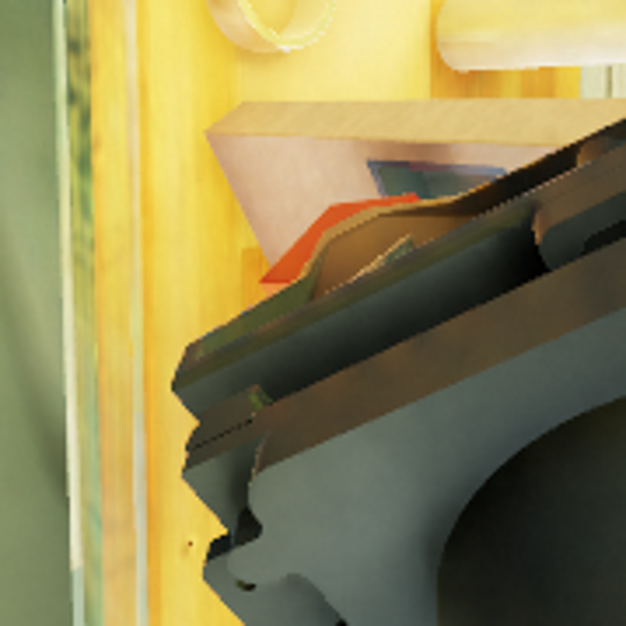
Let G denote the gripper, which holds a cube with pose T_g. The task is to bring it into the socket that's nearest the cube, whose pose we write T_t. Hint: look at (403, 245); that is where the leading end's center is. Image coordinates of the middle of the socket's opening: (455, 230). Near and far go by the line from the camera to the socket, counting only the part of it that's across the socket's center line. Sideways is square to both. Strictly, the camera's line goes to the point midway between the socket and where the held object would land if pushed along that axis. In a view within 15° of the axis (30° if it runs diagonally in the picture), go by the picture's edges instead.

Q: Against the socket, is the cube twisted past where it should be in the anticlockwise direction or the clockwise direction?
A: anticlockwise
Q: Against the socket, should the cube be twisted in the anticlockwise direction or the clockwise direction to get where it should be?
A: clockwise
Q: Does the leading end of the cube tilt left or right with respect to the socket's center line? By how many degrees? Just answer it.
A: left, 3 deg
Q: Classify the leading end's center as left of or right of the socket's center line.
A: left
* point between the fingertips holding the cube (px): (383, 271)
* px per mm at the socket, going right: 4.3
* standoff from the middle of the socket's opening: 11.5 mm
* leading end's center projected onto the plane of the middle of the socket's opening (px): (431, 217)
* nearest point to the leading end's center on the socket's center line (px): (428, 259)
